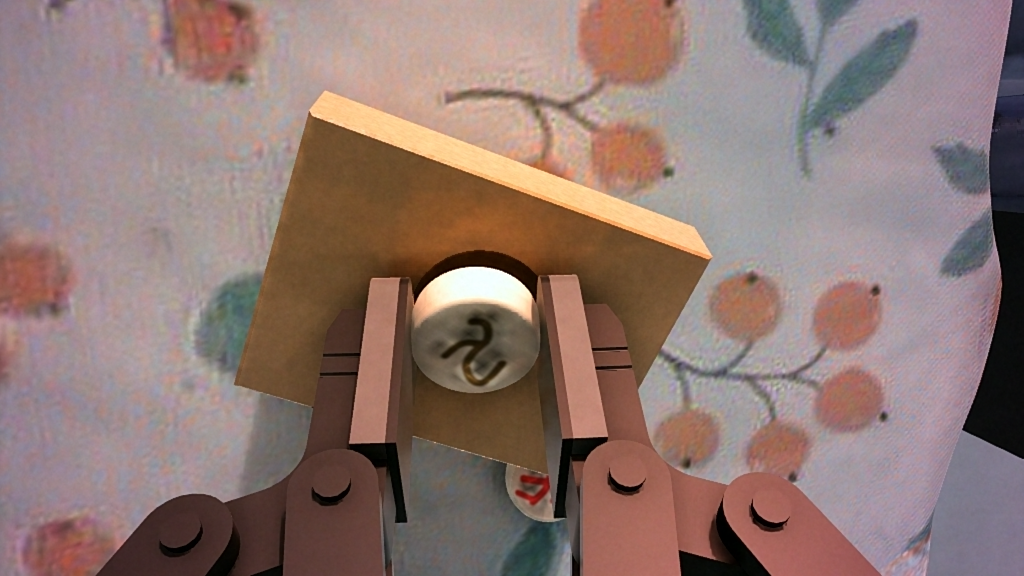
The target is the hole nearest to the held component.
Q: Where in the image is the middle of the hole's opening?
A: (480, 313)
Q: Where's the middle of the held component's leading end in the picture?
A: (475, 313)
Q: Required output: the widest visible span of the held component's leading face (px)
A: 124 px
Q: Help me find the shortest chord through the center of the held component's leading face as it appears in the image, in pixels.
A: 95 px
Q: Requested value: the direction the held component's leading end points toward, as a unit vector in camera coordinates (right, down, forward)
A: [-0.05, -0.61, 0.79]
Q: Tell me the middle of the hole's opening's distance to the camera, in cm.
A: 14.9 cm
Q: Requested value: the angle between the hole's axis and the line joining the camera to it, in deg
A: 29°
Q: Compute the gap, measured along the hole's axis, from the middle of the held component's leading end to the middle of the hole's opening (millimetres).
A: 2.8 mm
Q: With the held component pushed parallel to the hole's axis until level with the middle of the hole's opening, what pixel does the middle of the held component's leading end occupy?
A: (475, 306)
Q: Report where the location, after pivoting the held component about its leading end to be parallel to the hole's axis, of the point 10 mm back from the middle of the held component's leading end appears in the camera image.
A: (474, 341)
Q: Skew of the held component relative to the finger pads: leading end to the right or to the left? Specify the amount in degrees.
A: 0°
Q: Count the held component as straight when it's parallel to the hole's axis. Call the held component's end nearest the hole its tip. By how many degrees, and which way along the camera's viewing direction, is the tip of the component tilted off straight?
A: 10° toward the camera
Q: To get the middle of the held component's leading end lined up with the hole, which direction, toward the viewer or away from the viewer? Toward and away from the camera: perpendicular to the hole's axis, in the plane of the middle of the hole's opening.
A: away
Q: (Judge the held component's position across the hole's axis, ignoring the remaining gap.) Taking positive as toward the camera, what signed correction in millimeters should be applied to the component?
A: -1.5 mm
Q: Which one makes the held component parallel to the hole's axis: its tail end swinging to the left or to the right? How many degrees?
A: left, 1°
